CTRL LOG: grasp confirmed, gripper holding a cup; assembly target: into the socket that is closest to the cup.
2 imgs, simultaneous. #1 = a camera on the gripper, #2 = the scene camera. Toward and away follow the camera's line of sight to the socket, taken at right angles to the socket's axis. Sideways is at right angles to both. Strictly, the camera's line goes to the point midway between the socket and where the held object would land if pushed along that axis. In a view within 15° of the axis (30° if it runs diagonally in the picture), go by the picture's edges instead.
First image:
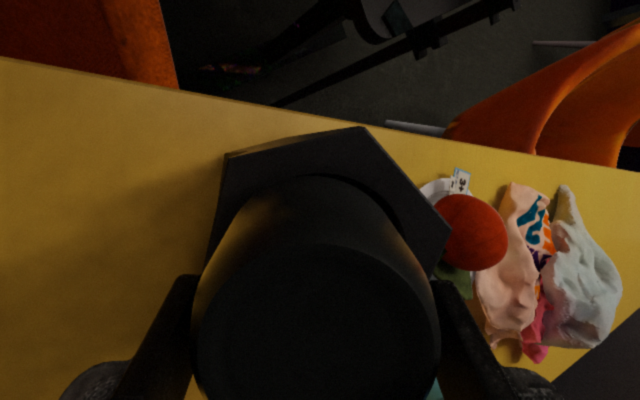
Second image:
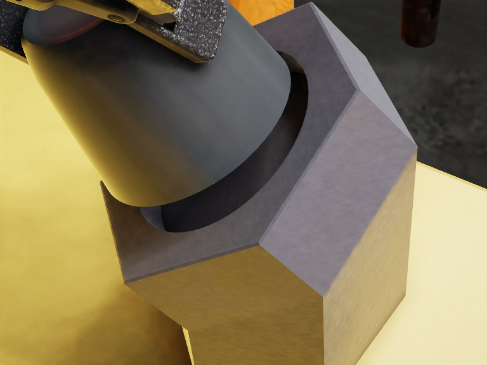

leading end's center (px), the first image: (312, 262)
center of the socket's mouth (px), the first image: (321, 254)
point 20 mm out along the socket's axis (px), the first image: (320, 274)
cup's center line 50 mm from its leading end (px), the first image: (313, 315)
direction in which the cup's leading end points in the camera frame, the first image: [-0.03, -0.11, 0.99]
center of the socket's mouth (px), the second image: (219, 138)
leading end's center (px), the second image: (196, 125)
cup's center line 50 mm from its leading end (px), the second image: (118, 26)
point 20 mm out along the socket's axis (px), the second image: (183, 107)
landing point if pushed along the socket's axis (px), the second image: (211, 139)
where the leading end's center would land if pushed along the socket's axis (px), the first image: (313, 253)
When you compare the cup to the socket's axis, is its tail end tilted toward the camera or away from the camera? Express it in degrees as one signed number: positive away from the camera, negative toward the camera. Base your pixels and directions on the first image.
-9
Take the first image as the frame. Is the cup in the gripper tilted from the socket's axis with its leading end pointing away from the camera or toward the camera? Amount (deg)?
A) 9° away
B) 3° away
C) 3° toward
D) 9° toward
A
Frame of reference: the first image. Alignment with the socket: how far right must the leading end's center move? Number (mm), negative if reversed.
4
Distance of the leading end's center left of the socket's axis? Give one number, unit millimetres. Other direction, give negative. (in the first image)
4
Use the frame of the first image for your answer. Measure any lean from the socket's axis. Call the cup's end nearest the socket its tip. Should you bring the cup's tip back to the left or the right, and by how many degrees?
The right, 3°
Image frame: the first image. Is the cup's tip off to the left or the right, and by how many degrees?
The left, 3°
